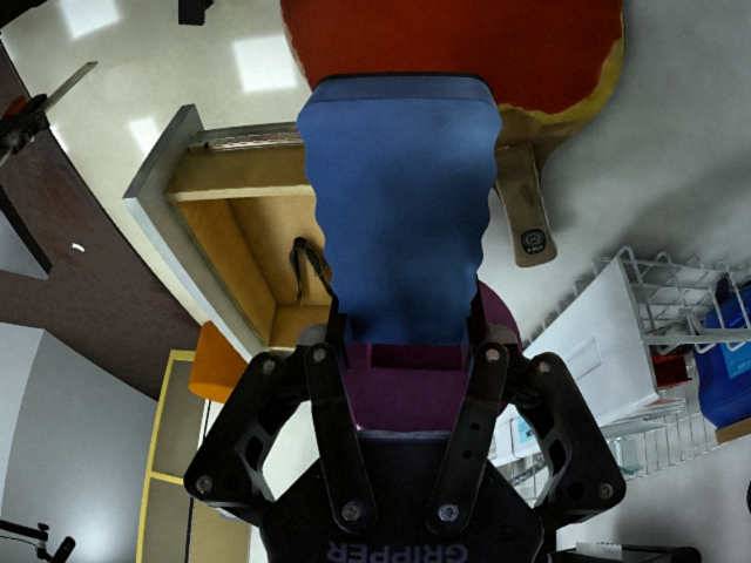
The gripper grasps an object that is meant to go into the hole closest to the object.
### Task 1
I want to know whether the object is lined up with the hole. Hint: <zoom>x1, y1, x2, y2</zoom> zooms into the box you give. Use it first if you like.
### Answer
<zoom>250, 60, 640, 450</zoom>
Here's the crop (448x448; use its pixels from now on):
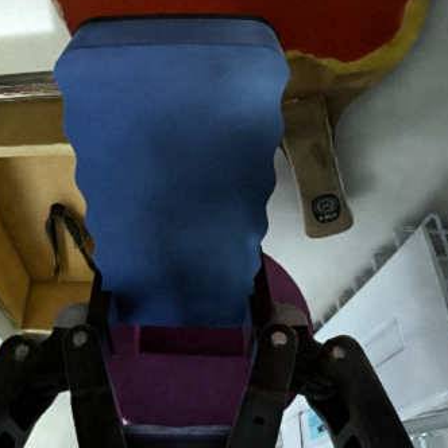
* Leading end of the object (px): (179, 304)
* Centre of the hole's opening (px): (200, 328)
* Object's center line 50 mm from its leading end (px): (177, 209)
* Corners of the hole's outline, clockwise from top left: (136, 300), (264, 304), (266, 357), (131, 352)
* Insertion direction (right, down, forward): [0.07, 0.54, 0.84]
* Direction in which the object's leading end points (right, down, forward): [0.07, 0.66, 0.75]
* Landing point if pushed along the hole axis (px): (179, 323)
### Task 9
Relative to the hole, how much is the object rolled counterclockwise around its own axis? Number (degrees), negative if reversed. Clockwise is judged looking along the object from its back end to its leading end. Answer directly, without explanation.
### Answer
-0.4
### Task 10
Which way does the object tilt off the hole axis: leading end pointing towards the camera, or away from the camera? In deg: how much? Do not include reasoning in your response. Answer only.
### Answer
Towards, 8.8°
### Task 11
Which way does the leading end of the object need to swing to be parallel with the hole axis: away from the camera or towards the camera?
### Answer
Away
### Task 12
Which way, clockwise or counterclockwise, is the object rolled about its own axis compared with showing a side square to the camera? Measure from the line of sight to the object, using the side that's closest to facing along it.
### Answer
Clockwise
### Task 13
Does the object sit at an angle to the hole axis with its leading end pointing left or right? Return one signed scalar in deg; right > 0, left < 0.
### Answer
1.2
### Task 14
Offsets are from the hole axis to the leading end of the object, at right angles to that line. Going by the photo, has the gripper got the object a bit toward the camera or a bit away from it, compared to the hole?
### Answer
A bit away from the camera, 1.7 mm.
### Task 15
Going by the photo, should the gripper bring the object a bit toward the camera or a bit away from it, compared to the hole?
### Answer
A bit toward the camera, 1.7 mm.
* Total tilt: 8.9°
